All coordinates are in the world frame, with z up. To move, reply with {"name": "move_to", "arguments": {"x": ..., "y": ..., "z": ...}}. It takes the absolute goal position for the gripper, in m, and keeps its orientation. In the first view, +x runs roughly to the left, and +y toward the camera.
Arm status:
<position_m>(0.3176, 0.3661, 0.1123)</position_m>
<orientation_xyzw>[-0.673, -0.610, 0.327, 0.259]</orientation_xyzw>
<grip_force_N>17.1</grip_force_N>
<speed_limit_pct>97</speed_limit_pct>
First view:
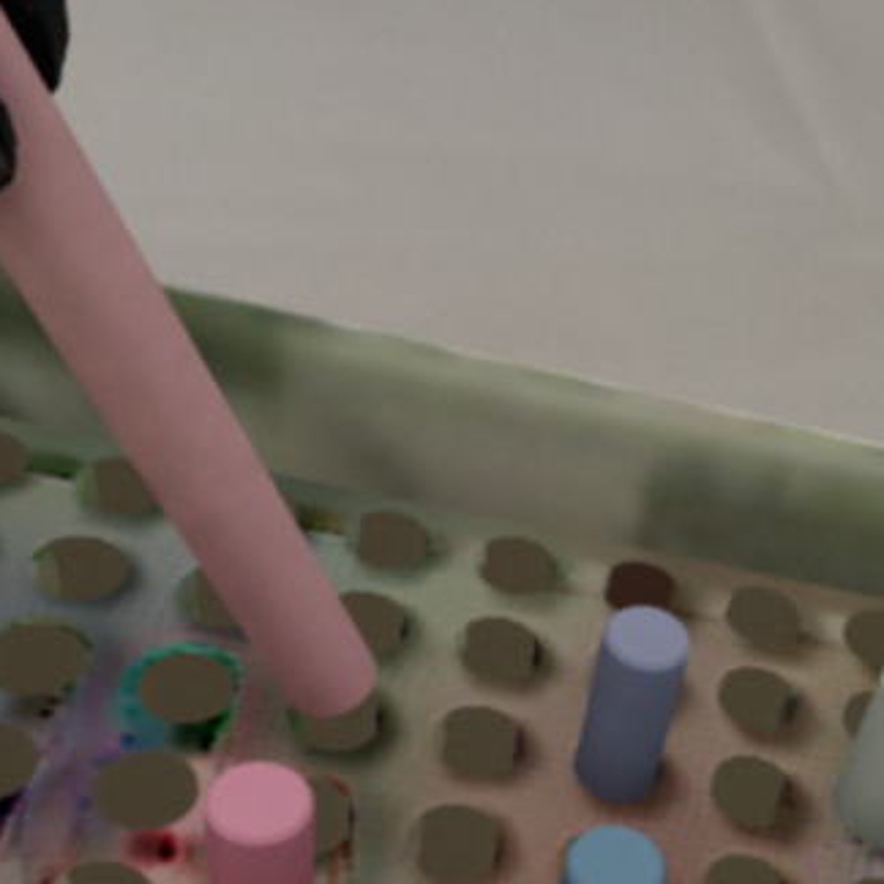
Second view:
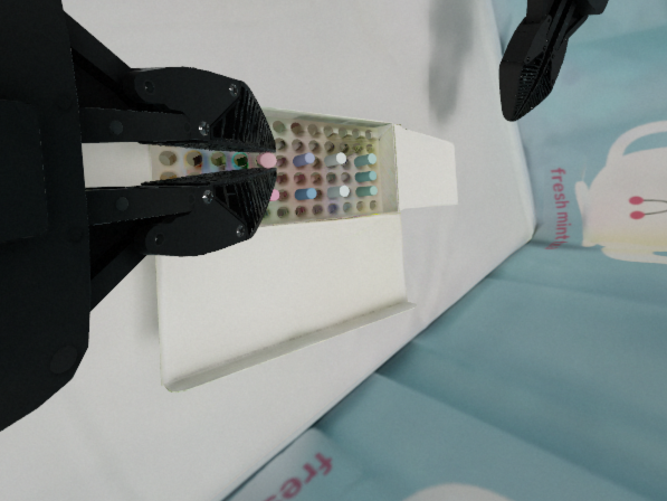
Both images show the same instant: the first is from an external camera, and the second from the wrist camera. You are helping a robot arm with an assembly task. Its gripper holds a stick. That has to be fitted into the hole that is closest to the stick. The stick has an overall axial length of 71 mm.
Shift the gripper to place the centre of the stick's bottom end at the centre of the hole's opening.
{"name": "move_to", "arguments": {"x": 0.3172, "y": 0.3662, "z": 0.1075}}
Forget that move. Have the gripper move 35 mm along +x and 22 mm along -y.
{"name": "move_to", "arguments": {"x": 0.3526, "y": 0.3441, "z": 0.1123}}
